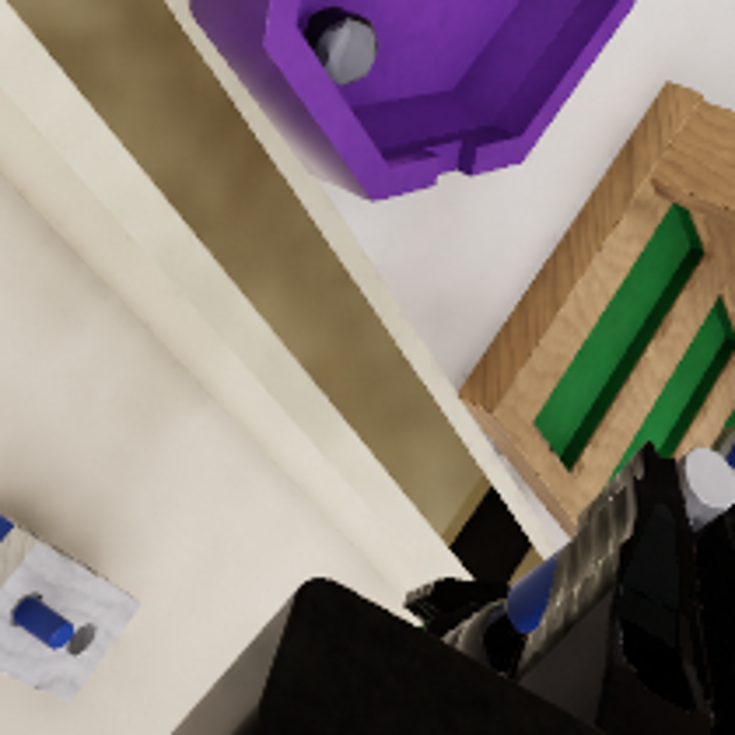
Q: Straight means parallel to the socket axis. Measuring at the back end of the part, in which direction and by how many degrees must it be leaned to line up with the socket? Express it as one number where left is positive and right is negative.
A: +10.4°

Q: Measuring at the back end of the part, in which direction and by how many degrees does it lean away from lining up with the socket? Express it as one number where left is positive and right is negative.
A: -10.4°

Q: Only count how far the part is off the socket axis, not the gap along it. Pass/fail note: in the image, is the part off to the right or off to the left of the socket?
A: Off to the left

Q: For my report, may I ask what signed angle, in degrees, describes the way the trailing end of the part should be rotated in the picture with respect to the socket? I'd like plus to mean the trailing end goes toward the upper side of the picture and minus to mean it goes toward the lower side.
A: -9.4°

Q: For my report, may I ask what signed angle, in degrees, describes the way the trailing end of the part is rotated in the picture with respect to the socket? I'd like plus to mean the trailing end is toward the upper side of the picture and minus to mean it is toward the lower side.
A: +9.4°

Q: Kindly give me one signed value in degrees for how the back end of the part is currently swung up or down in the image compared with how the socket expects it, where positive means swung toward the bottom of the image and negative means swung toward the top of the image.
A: -9.4°

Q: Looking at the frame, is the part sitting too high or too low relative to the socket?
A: Too high

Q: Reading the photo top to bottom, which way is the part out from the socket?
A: Toward the top
